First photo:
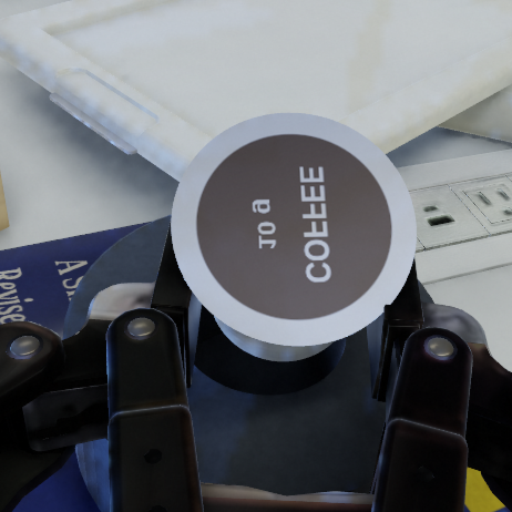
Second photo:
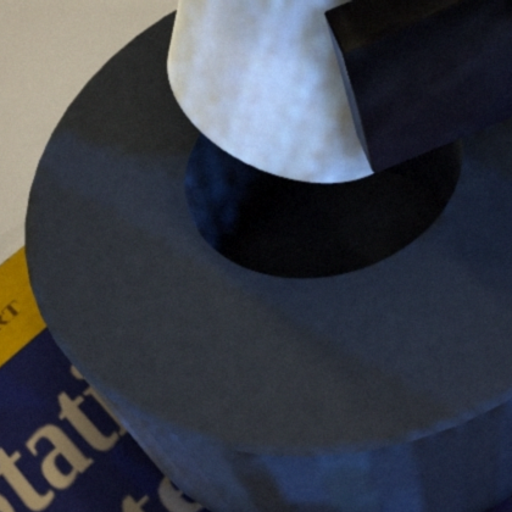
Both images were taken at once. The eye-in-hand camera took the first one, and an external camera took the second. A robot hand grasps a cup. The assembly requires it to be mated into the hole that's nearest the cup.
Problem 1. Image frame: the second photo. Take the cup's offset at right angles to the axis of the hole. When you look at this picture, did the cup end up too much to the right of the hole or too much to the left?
left
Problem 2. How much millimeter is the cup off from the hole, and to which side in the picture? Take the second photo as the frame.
2.4 mm to the left
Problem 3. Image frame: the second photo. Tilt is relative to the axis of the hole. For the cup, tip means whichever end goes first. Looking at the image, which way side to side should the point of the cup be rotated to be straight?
Right
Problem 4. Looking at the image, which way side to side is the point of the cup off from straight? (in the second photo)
Left
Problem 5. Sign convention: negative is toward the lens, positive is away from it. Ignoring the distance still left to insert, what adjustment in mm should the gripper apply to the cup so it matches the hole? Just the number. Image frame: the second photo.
-3.5
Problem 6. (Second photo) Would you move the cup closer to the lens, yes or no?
Yes
